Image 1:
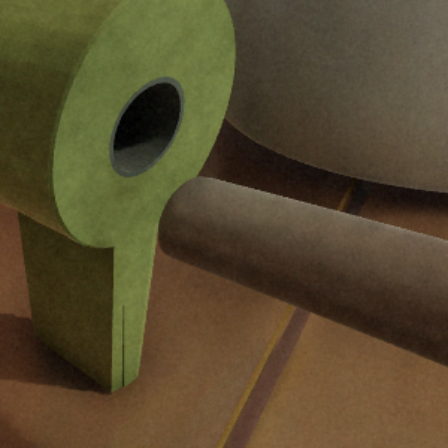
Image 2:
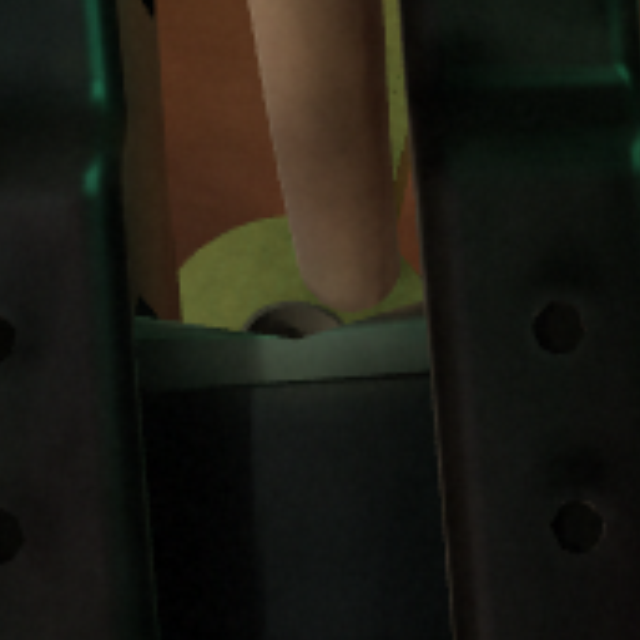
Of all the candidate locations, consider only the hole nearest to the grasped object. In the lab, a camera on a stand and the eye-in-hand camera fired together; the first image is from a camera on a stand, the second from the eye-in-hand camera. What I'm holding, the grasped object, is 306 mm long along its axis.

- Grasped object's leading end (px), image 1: [174, 213]
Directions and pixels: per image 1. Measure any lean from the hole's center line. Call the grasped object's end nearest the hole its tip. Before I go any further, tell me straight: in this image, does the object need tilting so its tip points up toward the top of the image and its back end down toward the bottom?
Yes
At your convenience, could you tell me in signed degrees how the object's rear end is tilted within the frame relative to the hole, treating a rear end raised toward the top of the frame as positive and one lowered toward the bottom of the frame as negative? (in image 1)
+3°
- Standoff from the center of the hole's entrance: 10.4 mm
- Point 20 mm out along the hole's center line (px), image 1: [268, 165]
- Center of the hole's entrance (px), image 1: [147, 128]
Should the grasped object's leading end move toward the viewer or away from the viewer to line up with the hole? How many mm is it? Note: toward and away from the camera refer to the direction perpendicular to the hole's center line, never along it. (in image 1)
Toward, 0.6 mm
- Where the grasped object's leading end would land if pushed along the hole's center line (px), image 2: [350, 304]
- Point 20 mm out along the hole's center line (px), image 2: [295, 296]
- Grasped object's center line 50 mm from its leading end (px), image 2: [322, 103]
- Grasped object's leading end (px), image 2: [351, 274]
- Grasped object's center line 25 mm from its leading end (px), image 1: [354, 271]
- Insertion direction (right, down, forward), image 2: [-0.01, 0.47, 0.88]
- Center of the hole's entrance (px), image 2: [296, 352]
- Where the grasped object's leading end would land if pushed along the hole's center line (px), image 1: [121, 191]
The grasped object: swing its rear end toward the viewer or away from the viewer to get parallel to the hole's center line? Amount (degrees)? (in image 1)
Toward, 2°
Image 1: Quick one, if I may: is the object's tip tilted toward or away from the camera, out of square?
Toward
